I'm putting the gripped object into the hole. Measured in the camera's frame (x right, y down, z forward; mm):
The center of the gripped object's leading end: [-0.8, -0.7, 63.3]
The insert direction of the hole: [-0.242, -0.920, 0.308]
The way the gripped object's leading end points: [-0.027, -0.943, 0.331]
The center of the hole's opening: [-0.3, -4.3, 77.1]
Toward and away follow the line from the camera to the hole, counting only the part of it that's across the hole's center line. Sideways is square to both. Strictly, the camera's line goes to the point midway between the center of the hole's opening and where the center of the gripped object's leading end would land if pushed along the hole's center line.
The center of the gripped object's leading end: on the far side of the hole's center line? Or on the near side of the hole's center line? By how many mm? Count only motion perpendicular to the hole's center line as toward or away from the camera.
Near side, 12 mm

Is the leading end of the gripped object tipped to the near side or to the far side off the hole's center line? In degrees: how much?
Far side, 2°

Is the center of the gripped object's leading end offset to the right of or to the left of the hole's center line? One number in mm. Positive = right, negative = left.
-1

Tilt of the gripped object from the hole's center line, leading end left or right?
Right
